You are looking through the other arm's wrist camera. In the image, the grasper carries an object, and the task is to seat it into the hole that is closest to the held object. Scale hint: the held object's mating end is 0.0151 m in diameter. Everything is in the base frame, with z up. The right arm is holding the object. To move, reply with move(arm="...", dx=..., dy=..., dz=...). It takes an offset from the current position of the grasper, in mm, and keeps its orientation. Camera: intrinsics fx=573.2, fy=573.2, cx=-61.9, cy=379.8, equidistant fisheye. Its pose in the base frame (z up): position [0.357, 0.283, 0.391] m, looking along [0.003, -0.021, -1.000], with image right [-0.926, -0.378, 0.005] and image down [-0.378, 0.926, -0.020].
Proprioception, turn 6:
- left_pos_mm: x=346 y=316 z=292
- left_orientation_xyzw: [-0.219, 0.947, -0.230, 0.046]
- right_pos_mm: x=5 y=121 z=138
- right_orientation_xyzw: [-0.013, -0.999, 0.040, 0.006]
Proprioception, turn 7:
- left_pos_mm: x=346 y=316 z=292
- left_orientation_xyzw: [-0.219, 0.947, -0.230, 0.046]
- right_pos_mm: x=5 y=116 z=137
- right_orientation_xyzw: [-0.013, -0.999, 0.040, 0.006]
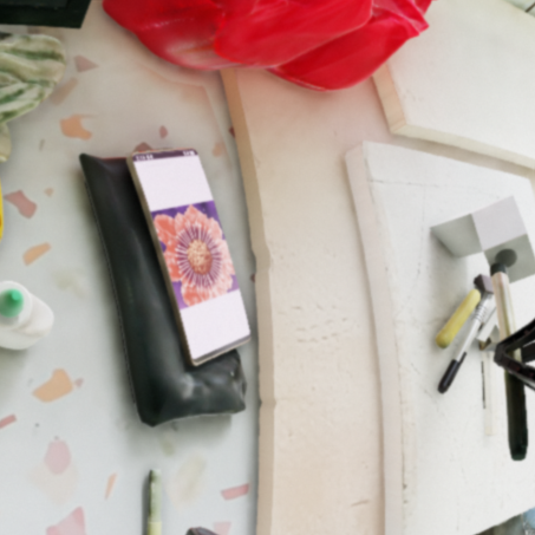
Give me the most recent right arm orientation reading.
[-0.013, -0.999, 0.040, 0.006]
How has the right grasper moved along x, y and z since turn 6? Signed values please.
x=0 y=-5 z=-1
